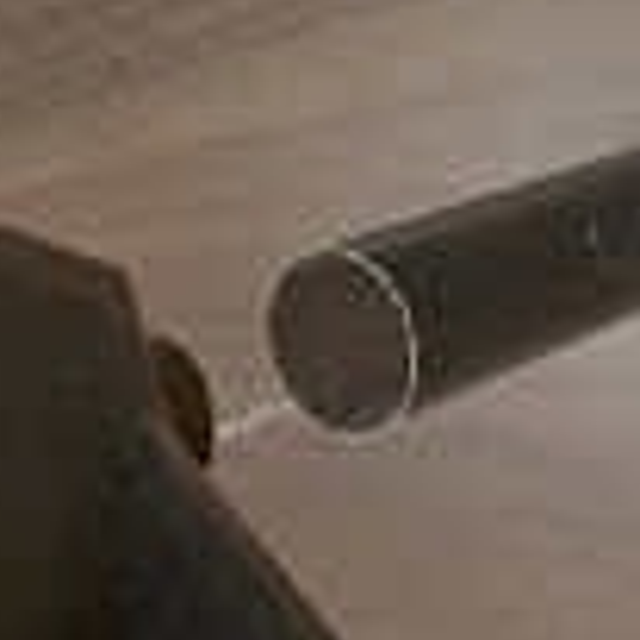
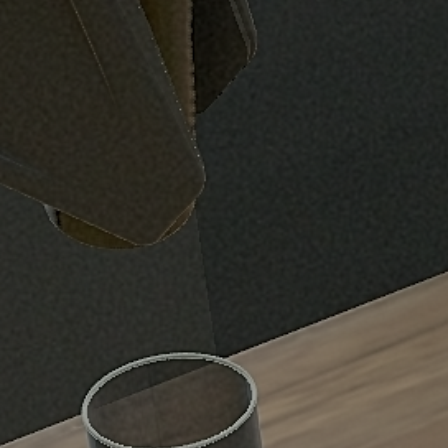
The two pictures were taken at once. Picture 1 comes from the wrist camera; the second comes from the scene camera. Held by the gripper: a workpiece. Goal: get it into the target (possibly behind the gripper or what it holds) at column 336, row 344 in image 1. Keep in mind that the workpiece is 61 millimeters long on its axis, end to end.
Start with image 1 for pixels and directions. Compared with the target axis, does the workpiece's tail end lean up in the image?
yes
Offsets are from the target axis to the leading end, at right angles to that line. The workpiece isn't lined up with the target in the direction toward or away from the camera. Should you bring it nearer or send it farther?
Farther
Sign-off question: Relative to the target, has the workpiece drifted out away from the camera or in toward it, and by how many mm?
In toward the camera, 2 mm
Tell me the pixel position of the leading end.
(154, 426)
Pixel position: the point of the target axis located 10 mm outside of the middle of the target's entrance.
(264, 372)
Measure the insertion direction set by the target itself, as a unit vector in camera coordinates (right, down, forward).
[0.77, -0.29, 0.57]
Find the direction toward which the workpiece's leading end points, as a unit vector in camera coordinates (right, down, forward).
[0.80, -0.05, 0.59]
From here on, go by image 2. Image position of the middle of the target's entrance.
(168, 401)
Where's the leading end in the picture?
(119, 199)
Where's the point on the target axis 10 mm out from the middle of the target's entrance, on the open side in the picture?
(157, 323)
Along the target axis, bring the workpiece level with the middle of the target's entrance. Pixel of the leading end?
(151, 404)
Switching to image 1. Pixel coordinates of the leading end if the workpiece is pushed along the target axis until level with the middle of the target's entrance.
(351, 349)
